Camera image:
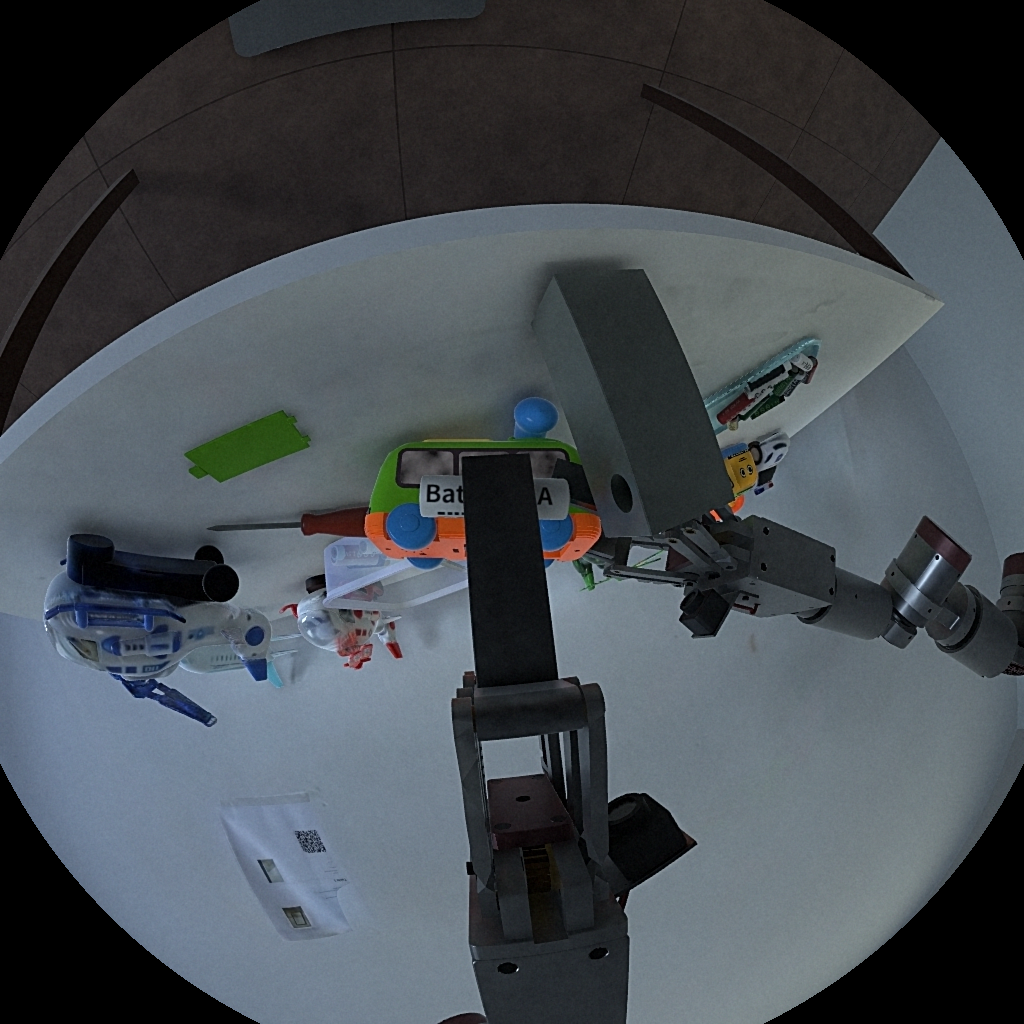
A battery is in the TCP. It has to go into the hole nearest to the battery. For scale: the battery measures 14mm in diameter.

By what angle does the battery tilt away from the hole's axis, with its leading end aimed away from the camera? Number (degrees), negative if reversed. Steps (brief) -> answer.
If it were straight, the battery would be seen about 70° from end-on
It's seen about 76° from end-on
Its tail end leans 76 - 70 = 6° away from the camera, so its leading end points towards the camera
Answer: -6
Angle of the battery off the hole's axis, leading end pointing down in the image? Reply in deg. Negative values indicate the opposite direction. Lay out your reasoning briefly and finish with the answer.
Leading end at (568, 499)
50 mm back along its center line: (421, 495)
If it were straight, that would be at (427, 545)
The difference has a component of 49.8 px up in the image
At about 3.04 px/mm, that's 49.8 / 3.04 = 16.4 mm
Its tail end leans asin(16.4 / 50) = 19° that way, so its leading end points down in the image
Answer: 19
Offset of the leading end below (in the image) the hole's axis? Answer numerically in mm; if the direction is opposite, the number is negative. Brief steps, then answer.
Leading end at (568, 499), hole at (621, 493)
Gap along the axis ≈ 21.7 mm
Pushed straight in, it lands at (621, 482)
Its miss has a component of 10.7 px up in the image
Scale that way ≈ 2.73 px/mm
Offset = 10.7 / 2.73 = 3.9 mm
Answer: -3.9
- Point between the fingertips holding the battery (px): (493, 486)
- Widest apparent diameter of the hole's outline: 41 px
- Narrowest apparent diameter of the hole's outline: 19 px
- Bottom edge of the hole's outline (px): (627, 513)
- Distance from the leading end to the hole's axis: 4.9 mm
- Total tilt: 20 degrees
